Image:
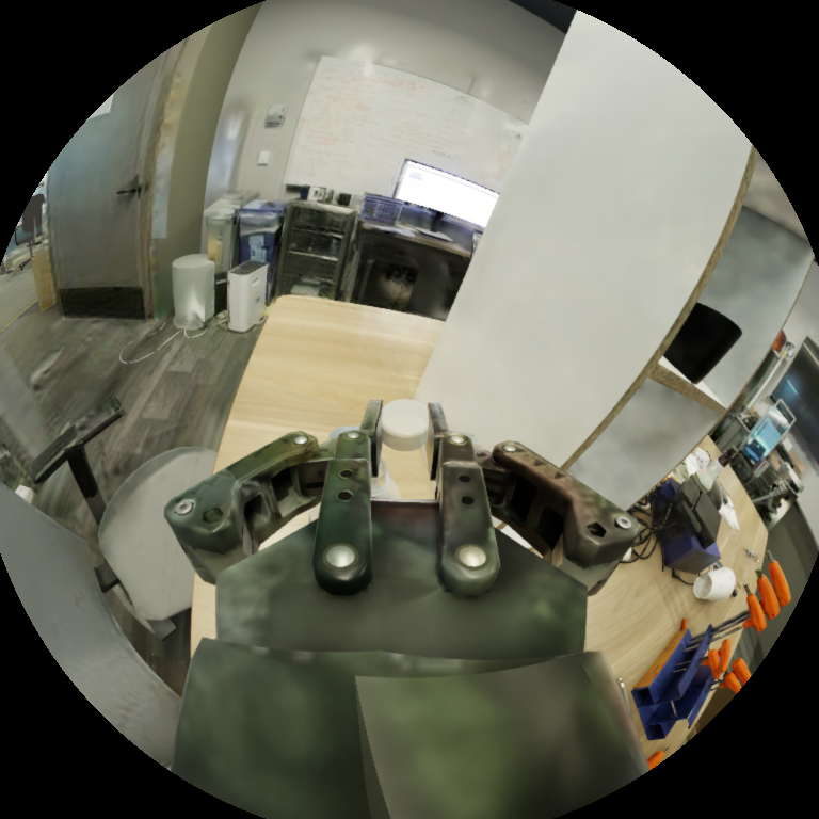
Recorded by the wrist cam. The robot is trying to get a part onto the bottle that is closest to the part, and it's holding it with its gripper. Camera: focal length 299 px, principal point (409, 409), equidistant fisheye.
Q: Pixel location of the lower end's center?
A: (404, 431)
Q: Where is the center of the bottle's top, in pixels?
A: (371, 464)
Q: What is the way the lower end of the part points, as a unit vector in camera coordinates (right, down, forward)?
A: [-0.05, 0.71, 0.70]
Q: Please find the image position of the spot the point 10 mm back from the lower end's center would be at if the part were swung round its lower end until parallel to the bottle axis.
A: (410, 417)
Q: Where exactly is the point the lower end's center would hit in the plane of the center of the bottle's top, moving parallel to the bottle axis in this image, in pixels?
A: (386, 472)
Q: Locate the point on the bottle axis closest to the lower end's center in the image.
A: (386, 422)
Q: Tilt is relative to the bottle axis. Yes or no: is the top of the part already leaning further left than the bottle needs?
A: yes
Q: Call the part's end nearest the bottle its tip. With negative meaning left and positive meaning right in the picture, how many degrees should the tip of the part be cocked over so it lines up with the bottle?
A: -14°
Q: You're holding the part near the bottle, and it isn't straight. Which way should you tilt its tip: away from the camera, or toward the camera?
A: toward
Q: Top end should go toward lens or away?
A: away
